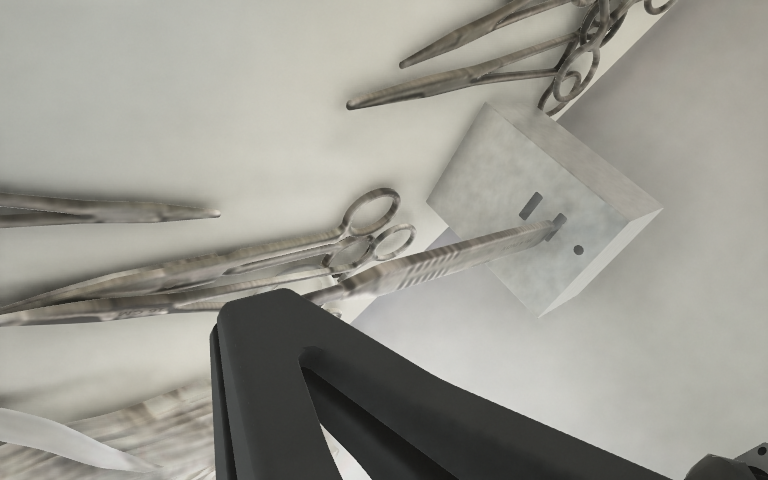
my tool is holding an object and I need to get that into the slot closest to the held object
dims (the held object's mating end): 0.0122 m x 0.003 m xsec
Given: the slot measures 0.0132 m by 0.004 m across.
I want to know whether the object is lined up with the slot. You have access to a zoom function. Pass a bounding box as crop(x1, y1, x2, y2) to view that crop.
crop(470, 170, 590, 290)
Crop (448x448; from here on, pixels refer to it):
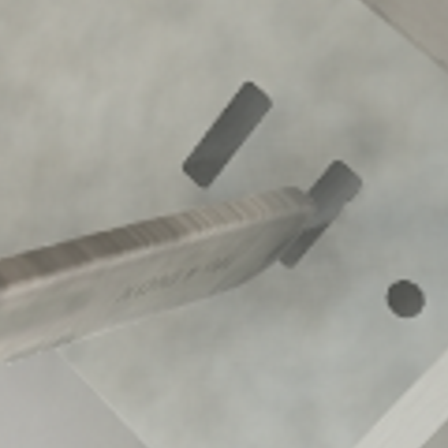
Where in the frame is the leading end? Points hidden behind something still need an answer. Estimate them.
[286, 230]
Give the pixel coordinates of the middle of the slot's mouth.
[313, 215]
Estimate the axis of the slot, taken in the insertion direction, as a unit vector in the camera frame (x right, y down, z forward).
[0.71, -0.18, 0.69]
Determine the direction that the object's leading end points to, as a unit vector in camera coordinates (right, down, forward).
[0.66, -0.13, 0.74]
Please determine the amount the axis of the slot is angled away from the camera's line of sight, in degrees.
27 degrees
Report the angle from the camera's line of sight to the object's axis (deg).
23 degrees
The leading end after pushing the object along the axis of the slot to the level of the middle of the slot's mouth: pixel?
[319, 218]
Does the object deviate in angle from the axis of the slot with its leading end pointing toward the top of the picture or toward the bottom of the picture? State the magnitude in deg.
Down, 1 degree
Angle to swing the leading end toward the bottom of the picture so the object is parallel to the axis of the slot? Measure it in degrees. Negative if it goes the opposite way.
-1
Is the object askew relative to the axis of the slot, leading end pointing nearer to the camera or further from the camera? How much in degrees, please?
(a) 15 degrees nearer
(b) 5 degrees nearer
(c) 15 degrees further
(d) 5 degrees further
d
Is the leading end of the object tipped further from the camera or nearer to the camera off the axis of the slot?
Further
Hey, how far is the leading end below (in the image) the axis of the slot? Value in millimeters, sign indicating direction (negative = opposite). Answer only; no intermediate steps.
1
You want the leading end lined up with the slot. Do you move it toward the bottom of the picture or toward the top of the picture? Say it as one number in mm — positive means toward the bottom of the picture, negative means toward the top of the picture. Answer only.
-1
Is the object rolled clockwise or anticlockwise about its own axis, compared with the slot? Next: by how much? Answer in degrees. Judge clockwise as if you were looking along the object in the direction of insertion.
0 degrees
